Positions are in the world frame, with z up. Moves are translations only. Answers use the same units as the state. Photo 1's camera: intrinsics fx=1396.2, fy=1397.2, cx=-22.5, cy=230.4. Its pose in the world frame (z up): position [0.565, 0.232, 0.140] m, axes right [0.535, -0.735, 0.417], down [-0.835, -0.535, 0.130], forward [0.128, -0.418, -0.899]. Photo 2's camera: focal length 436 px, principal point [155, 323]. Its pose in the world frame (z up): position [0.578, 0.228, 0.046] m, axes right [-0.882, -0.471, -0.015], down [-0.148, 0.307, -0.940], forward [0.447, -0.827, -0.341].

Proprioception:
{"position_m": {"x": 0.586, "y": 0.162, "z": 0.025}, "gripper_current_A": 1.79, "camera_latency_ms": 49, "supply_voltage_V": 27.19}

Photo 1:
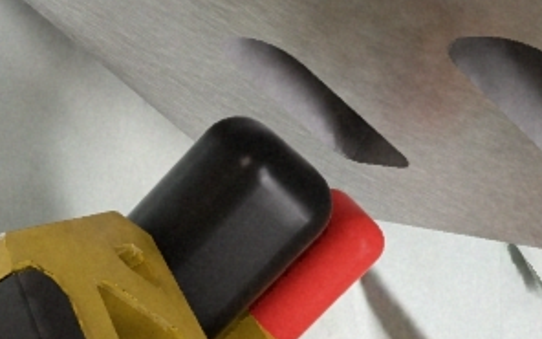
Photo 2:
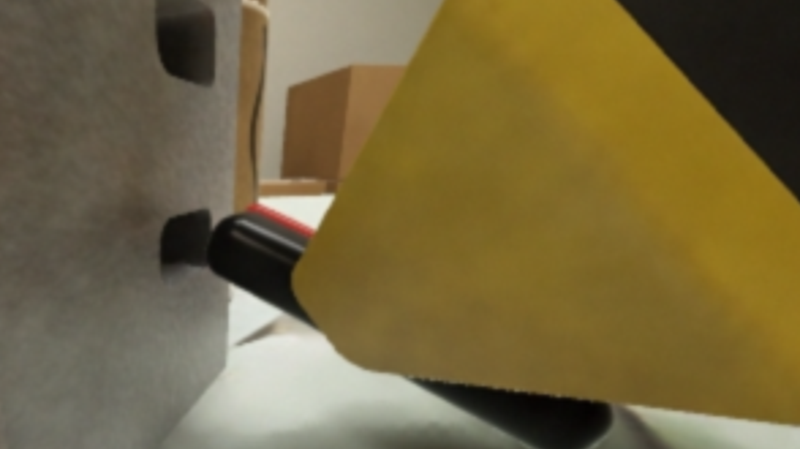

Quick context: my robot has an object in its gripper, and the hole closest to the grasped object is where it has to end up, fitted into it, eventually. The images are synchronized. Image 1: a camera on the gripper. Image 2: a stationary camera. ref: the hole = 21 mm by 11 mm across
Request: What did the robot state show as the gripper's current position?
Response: {"x": 0.586, "y": 0.162, "z": 0.025}

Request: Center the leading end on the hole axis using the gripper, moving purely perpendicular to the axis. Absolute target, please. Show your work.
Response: Now at {"x": 0.586, "y": 0.162, "z": 0.025}
Move by {"x": 0.000, "y": 0.003, "z": -0.003}
x: 0.586 + 0.000 = 0.586
y: 0.162 + 0.003 = 0.165
z: 0.025 - 0.003 = 0.022
Final answer: {"x": 0.586, "y": 0.165, "z": 0.022}
